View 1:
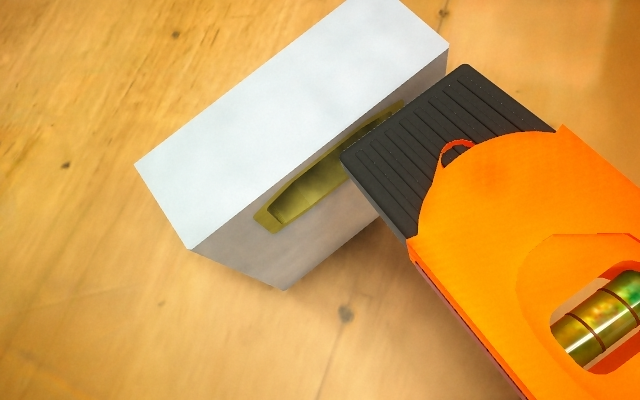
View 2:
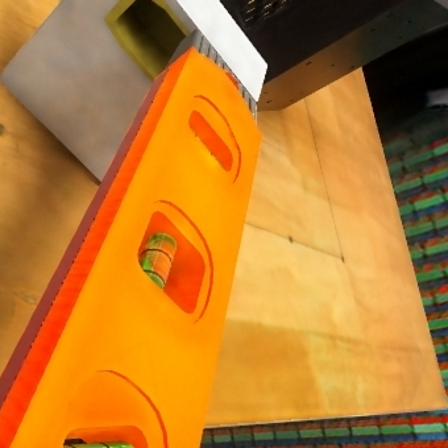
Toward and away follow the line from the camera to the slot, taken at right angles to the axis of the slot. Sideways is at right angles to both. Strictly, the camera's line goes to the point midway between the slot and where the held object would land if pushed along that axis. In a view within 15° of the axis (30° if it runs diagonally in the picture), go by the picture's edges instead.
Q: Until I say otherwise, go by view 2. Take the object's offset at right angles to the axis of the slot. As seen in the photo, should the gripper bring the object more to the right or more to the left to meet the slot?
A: It should bring it more to the left.
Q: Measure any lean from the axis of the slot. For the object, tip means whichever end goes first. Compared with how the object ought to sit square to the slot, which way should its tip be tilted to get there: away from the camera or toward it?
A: Toward it
